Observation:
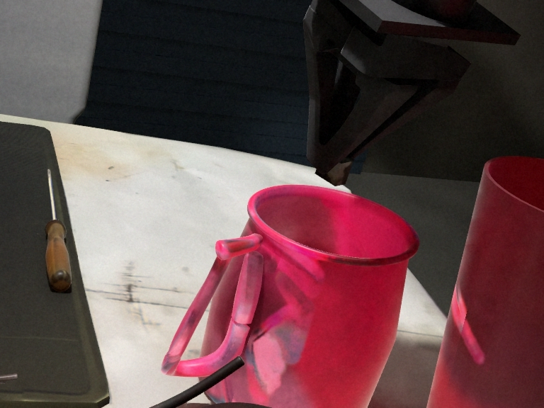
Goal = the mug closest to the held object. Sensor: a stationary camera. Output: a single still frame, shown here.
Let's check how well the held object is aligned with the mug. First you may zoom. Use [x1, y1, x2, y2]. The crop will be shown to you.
[210, 50, 530, 370]
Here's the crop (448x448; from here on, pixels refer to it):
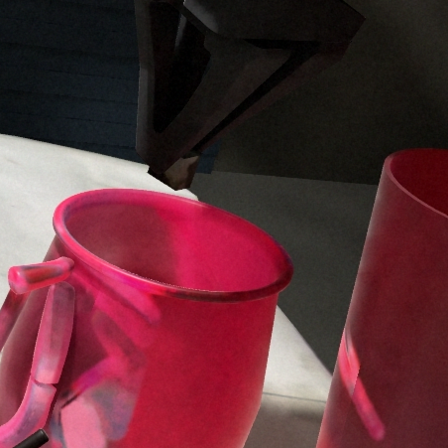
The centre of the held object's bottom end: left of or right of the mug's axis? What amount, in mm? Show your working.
Lower end at (169, 179), mug at (174, 239)
Gap along the axis ≈ 22.4 mm
Pushed straight in, it lands at (155, 234)
Its miss has a component of 19.1 px left
Scale that way ≈ 2.66 px/mm
Offset = 19.1 / 2.66 = 7.2 mm
So: left, 7.2 mm
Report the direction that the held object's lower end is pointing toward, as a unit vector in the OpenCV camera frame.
[-0.26, 0.88, 0.40]
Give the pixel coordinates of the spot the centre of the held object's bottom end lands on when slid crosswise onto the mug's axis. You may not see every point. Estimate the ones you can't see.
(188, 184)
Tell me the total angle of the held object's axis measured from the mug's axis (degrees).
4°
